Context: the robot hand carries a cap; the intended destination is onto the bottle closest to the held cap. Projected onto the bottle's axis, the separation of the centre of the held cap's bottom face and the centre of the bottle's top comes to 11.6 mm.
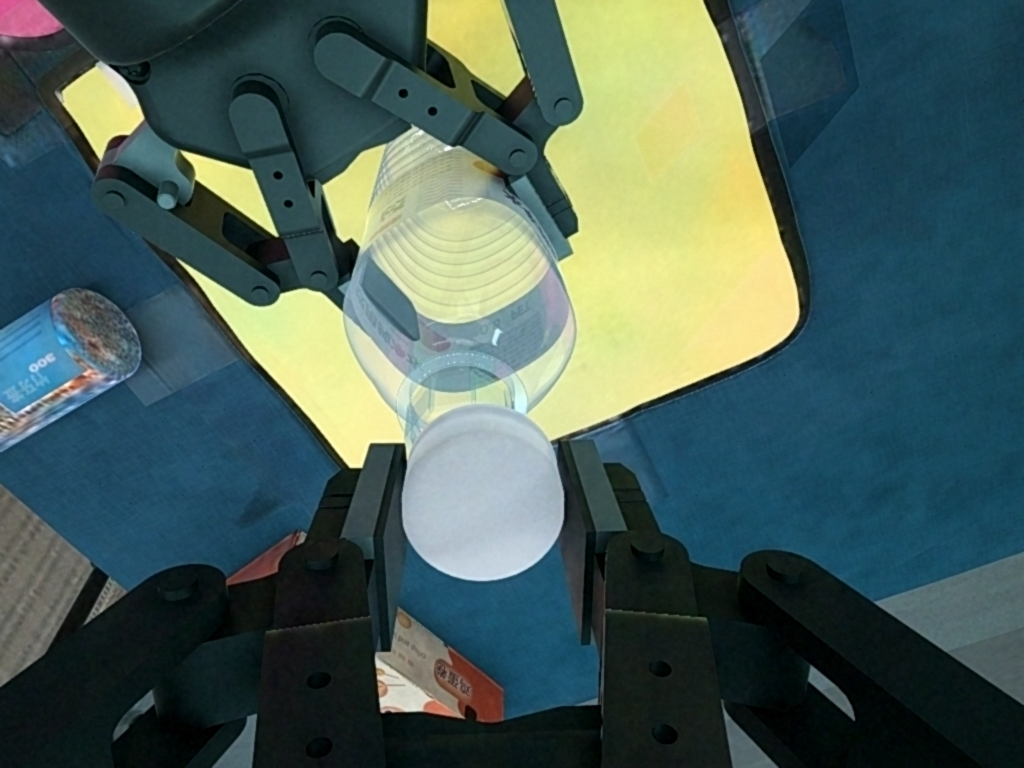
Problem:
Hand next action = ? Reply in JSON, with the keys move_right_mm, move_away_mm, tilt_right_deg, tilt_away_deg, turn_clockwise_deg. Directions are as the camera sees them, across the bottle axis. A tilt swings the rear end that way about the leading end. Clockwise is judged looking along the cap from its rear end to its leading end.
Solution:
{"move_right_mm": -4.1, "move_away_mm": 2.0, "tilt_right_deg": 0, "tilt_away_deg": 14, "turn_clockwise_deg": 0}
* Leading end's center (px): [482, 473]
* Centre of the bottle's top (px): [463, 447]
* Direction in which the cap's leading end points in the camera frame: [-0.05, -0.32, 0.95]
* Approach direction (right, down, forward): [-0.05, -0.55, 0.84]
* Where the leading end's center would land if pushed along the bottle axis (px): [481, 440]
